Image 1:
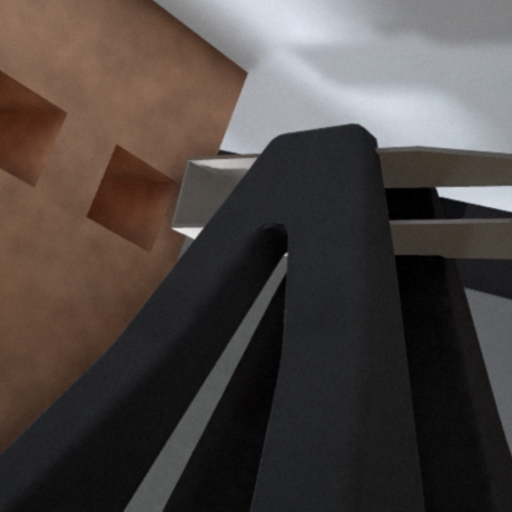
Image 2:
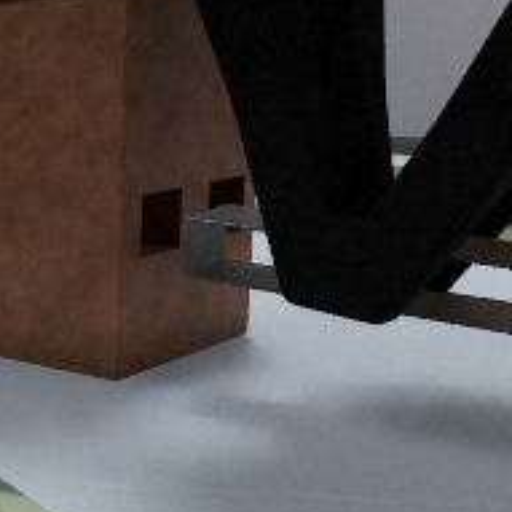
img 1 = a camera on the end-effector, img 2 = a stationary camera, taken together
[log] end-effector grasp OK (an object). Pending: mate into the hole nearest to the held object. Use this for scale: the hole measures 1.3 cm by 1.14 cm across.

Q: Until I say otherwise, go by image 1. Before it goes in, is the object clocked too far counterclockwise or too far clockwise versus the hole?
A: counterclockwise
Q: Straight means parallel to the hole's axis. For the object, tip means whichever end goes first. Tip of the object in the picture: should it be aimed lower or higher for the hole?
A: higher
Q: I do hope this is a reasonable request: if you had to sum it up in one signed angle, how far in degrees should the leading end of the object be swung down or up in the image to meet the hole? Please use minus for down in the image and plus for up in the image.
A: +4°
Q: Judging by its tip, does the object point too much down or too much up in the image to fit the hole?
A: down
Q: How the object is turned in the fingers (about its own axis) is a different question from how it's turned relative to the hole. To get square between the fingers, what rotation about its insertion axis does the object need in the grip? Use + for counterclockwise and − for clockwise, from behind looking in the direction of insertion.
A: -7°
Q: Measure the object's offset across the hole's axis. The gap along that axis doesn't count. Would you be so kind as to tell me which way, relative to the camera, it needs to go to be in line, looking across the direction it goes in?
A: Toward the camera
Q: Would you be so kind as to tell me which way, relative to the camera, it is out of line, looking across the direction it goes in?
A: Away from the camera
